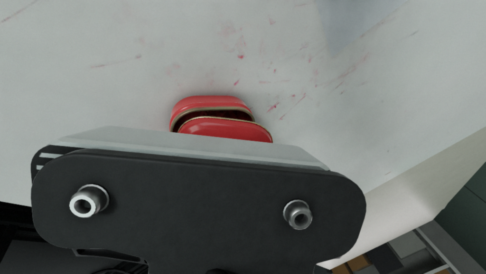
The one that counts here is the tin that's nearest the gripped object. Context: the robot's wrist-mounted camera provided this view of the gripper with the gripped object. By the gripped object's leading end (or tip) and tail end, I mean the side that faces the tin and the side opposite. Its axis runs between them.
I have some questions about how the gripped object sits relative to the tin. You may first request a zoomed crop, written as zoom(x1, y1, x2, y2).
zoom(110, 20, 320, 230)
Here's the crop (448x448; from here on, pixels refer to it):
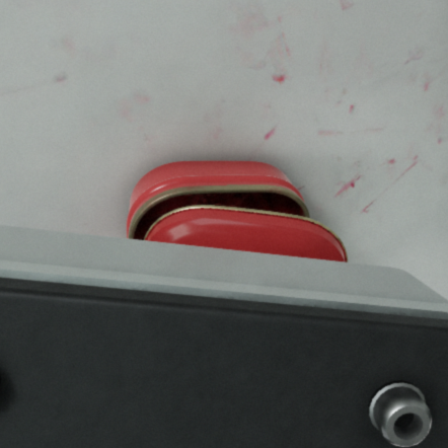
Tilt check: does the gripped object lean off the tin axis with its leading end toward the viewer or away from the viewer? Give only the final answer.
away
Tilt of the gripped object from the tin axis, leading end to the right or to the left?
right
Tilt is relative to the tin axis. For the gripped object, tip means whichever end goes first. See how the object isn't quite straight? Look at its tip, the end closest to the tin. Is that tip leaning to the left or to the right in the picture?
Right
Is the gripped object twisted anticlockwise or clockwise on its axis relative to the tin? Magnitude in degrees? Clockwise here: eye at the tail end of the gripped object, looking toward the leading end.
0°
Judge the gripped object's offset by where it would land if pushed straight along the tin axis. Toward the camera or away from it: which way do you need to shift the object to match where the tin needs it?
Toward
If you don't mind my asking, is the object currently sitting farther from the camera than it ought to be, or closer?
farther
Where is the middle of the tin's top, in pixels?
[219, 298]
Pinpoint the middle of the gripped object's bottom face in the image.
[238, 325]
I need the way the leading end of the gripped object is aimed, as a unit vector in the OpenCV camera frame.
[-0.03, -0.63, 0.78]
